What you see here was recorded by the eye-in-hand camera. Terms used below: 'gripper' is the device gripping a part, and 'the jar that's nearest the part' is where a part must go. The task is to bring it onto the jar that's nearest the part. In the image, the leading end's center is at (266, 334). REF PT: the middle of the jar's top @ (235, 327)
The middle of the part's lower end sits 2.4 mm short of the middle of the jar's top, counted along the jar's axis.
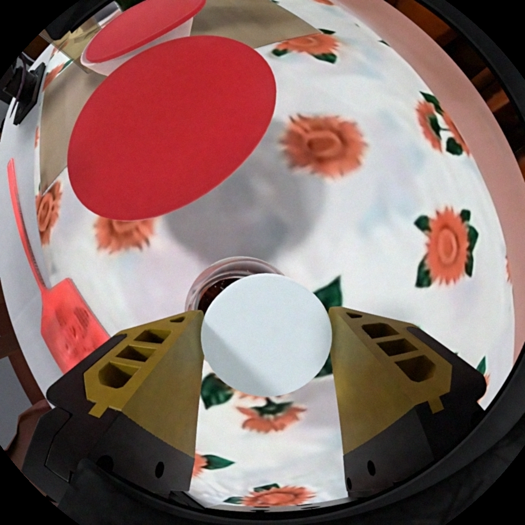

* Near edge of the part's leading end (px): (280, 274)
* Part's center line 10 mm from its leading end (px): (266, 342)
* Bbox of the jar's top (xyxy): [184, 273, 290, 374]
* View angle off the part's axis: 19°
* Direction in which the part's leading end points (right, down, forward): [0.01, -0.01, 1.00]
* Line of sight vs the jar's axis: 19°
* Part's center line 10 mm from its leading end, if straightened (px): (266, 342)
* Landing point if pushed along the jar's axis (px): (266, 332)
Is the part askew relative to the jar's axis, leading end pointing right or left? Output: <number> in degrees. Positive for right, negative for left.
0
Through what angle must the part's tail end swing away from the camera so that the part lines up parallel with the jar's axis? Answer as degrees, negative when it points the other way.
1
